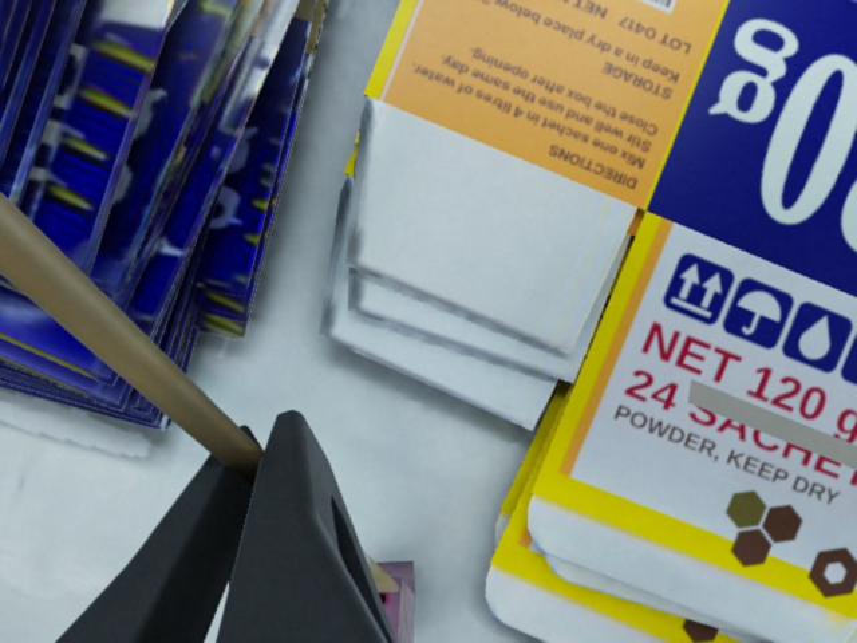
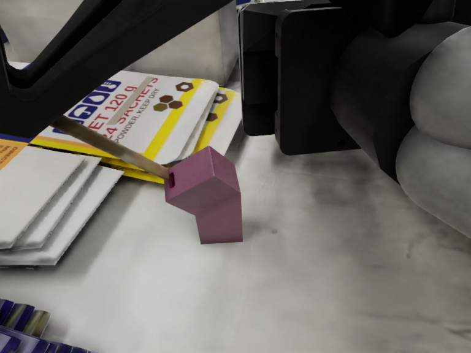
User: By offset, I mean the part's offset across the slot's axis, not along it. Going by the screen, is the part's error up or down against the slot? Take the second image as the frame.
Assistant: The error is up on the screen.

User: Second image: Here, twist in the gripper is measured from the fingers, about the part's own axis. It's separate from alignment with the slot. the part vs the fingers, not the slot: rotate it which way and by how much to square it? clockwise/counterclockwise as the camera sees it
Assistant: counterclockwise, 16.1°

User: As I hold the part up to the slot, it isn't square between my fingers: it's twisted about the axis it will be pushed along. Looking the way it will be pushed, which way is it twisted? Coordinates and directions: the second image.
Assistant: Clockwise

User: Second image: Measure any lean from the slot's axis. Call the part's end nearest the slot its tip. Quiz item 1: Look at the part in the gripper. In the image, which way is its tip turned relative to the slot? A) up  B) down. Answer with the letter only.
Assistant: A

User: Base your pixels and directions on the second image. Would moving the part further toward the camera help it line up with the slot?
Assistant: Yes

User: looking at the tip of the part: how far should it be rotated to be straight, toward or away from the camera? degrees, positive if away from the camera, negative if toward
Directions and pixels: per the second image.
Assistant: -2.2°

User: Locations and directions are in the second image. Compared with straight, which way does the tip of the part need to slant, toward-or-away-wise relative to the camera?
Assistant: Toward the camera
